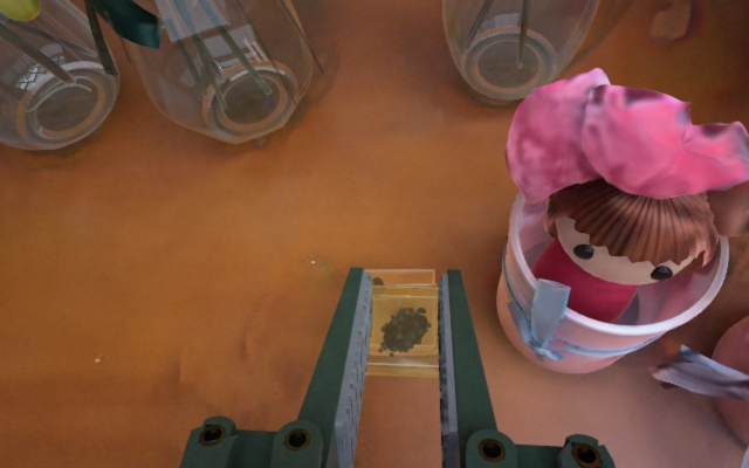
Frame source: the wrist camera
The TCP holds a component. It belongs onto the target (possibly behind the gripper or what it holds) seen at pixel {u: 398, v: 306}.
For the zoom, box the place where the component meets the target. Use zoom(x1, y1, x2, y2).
zoom(260, 218, 510, 468)
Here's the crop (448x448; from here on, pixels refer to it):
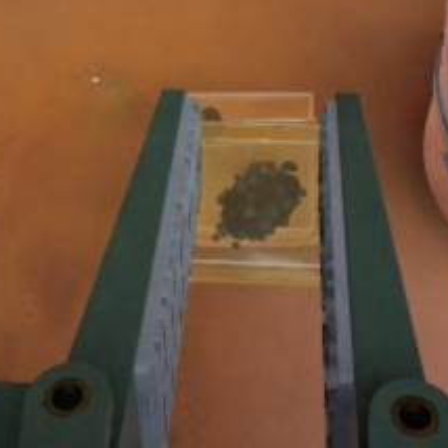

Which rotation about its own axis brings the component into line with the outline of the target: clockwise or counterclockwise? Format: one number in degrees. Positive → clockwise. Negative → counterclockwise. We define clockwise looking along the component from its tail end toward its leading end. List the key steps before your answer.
Across its leading end, its midline runs from (192, 207) to (328, 212)
Matched to the target, that would run from (192, 208) to (328, 212)
So it's rolled about 0°
Final answer: 0

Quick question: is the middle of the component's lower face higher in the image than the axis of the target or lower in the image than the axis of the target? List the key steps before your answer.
Leading end at (260, 210), target at (247, 158)
Gap along the axis ≈ 2.0 mm
Pushed straight on, it lands at (260, 212)
Its miss has a component of 53.5 px down in the image
Scale that way ≈ 4.46 px/mm
Offset = 53.5 / 4.46 = 12.0 mm
Final answer: Lower

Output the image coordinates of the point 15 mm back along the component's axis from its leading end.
(258, 192)

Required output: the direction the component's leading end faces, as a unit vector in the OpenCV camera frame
[0.08, 0.42, 0.90]

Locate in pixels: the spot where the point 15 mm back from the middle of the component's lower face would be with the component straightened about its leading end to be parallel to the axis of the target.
(254, 194)
